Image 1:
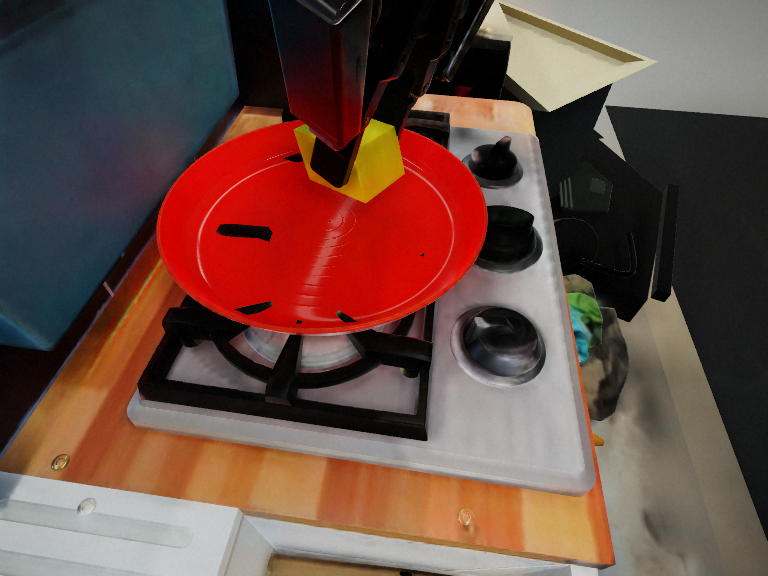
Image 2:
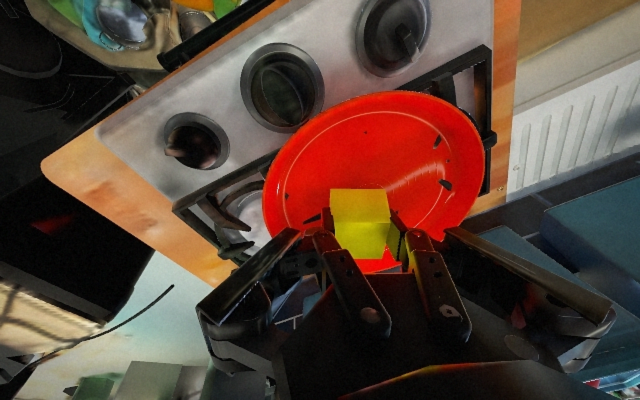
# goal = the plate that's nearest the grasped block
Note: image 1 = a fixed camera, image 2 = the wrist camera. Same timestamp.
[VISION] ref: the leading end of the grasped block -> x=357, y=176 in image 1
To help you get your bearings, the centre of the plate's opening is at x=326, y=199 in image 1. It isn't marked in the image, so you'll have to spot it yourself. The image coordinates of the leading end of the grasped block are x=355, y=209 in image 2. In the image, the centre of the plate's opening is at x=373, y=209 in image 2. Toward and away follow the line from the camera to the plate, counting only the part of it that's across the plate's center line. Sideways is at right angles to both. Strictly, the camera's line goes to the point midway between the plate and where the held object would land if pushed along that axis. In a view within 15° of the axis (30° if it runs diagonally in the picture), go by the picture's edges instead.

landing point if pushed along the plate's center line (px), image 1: x=358, y=188
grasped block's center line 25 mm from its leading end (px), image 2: x=359, y=232
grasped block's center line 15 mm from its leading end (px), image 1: x=358, y=152

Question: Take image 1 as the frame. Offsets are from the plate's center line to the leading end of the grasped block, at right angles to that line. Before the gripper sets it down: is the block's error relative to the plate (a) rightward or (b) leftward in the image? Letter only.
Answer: a

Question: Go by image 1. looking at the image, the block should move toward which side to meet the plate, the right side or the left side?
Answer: the left side

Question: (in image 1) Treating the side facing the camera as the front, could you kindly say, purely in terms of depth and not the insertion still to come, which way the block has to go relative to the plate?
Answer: Toward the front

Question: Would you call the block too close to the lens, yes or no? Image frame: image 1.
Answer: No

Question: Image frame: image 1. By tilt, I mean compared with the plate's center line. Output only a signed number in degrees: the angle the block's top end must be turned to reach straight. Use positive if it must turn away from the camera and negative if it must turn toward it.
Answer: -5

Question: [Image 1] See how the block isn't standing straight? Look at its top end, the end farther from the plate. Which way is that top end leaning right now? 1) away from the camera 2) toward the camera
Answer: 1
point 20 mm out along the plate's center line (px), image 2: x=380, y=225
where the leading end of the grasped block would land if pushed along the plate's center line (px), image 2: x=352, y=202
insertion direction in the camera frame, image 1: [-0.02, 0.64, 0.76]
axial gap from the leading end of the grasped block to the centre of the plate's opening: 8.6 mm

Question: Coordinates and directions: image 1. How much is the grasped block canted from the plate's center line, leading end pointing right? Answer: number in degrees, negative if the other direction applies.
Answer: -3
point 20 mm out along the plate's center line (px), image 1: x=323, y=169

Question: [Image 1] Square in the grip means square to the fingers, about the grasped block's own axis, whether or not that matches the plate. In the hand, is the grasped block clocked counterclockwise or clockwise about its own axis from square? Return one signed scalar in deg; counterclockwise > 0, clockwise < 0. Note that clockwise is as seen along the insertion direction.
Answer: -1
